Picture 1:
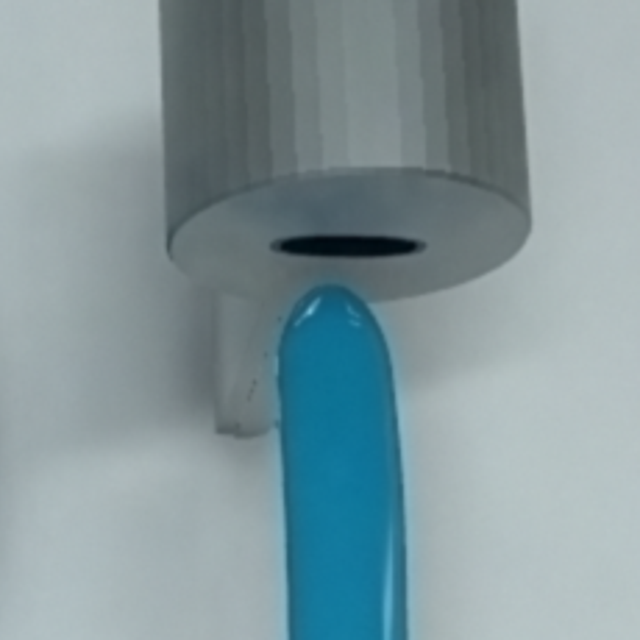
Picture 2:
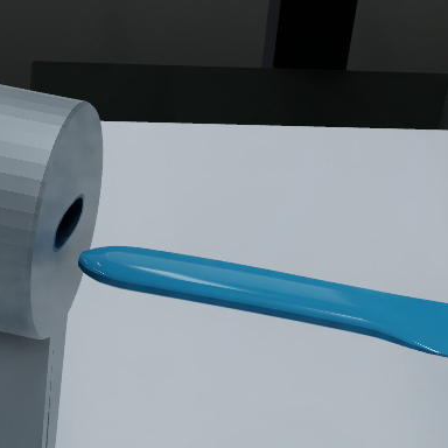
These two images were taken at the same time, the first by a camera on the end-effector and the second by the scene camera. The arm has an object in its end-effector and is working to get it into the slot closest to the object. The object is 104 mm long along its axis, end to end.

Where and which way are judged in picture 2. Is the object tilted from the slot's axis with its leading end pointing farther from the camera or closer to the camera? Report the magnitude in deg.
Farther, 1°
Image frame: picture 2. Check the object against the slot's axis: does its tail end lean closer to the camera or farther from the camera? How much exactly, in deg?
Closer, 1°
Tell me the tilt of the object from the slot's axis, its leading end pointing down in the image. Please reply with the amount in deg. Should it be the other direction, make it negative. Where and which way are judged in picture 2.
+1
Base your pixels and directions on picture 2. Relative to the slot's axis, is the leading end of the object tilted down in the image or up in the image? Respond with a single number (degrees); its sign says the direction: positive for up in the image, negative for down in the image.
-1
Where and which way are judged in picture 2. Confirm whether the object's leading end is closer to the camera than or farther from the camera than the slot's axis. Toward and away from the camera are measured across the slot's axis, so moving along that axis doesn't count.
Farther
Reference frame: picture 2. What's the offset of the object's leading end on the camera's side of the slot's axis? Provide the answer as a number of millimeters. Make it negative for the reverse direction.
-1
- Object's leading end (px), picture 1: (330, 288)
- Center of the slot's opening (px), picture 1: (348, 246)
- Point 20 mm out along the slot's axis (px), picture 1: (358, 442)
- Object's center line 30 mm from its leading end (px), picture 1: (343, 576)
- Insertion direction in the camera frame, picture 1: [-0.04, -0.98, 0.17]
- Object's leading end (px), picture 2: (81, 258)
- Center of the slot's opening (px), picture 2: (69, 222)
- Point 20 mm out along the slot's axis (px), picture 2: (199, 249)
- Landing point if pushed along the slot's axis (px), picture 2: (64, 255)
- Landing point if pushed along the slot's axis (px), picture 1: (329, 264)
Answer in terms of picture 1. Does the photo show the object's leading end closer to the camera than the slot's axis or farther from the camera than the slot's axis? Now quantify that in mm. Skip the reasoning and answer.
Farther, 5 mm
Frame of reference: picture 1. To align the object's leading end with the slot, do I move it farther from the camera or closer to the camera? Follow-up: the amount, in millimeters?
Closer, 5 mm
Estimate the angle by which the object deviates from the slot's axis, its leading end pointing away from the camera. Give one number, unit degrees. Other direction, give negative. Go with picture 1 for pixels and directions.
+2
